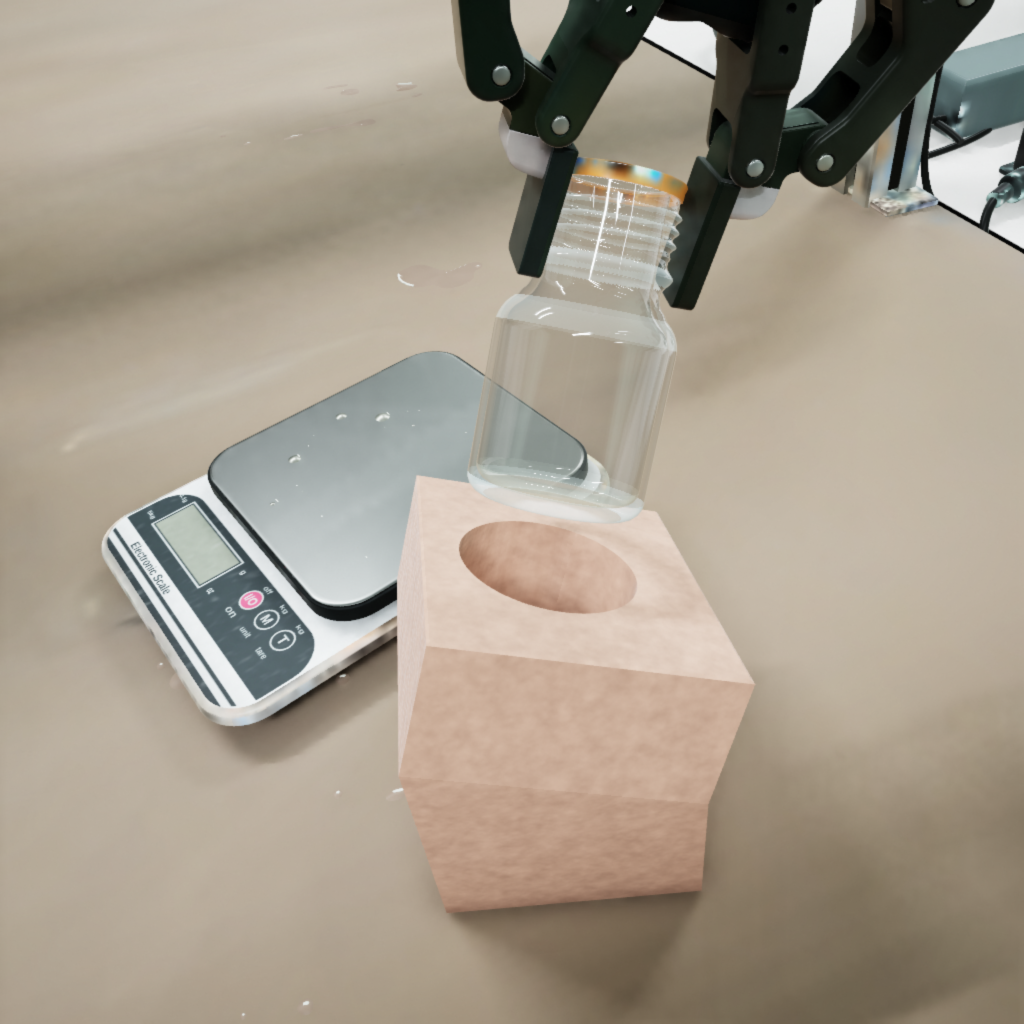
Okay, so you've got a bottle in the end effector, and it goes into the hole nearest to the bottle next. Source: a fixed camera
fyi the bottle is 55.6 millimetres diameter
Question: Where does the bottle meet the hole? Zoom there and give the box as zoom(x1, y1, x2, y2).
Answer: zoom(290, 100, 890, 700)
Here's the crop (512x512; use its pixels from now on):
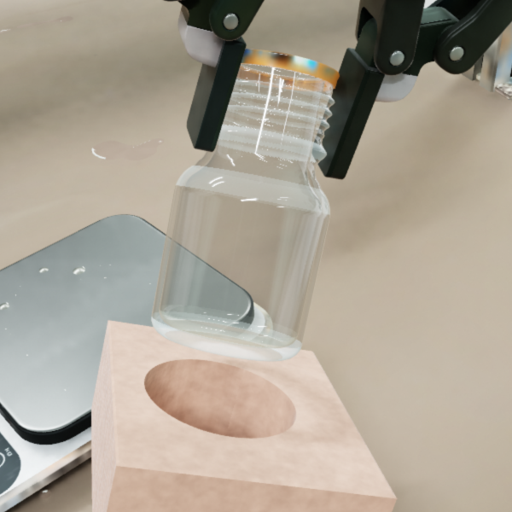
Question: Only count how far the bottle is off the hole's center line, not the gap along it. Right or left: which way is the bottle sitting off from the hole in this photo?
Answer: left
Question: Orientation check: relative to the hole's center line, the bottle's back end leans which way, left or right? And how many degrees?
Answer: 3° left
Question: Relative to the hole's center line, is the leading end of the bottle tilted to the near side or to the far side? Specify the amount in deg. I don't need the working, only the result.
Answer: 14° to the near side
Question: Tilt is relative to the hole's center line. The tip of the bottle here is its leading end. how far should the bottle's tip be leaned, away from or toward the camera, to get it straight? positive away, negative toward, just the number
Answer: +14°
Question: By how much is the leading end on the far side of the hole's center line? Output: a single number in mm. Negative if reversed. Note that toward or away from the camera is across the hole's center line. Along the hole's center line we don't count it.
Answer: 8.3
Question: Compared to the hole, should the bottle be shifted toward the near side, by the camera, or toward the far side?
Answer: Toward the near side, 8.3 mm.
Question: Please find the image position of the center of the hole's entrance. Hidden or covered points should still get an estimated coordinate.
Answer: (220, 395)
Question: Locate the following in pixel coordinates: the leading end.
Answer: (223, 345)
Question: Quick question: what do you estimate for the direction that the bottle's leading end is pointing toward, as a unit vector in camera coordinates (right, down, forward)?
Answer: [-0.19, 0.97, 0.18]
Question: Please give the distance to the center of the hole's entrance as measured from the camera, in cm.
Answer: 29.3 cm
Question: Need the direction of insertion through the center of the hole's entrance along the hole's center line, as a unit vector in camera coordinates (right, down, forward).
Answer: [-0.21, 0.89, 0.41]
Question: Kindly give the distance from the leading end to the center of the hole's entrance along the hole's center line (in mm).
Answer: 16.1
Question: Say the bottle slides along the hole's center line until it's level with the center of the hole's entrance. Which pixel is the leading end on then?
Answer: (213, 383)
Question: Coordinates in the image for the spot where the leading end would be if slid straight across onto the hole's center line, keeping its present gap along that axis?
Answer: (231, 356)
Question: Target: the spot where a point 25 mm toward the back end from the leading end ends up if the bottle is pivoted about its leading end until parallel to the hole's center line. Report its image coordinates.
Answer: (239, 281)
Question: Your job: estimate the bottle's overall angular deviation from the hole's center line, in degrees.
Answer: 14
